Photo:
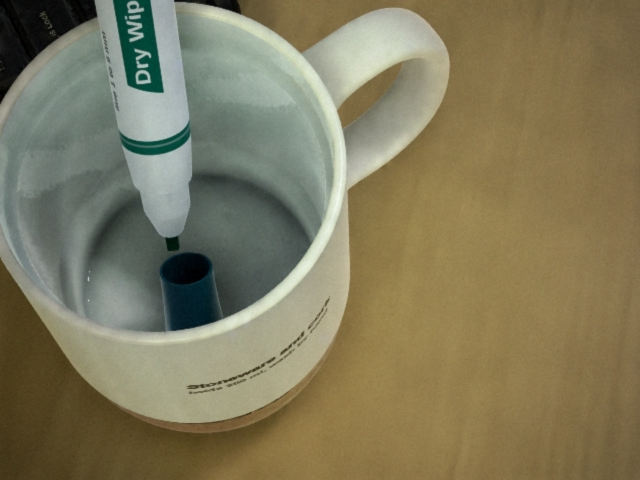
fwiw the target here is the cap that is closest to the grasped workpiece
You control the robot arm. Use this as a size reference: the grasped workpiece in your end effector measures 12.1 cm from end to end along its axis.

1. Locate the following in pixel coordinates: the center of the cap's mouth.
(186, 268)
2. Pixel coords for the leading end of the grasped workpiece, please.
(174, 250)
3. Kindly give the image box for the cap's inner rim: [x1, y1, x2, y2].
[162, 253, 209, 284]
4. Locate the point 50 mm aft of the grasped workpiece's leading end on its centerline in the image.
(149, 91)
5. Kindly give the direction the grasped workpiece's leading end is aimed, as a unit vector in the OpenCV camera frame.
[0.07, 0.78, 0.62]
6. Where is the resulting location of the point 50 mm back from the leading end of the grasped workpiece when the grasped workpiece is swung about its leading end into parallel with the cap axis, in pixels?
(149, 92)
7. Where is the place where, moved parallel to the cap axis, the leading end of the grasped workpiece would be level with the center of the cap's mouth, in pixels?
(180, 286)
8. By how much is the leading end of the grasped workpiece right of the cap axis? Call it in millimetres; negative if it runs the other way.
-2.3
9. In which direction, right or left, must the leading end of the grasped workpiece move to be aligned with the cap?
right
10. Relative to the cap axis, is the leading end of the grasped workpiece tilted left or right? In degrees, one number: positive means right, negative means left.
0
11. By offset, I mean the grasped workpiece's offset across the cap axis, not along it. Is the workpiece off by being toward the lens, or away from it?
Toward the lens, 6.8 mm.
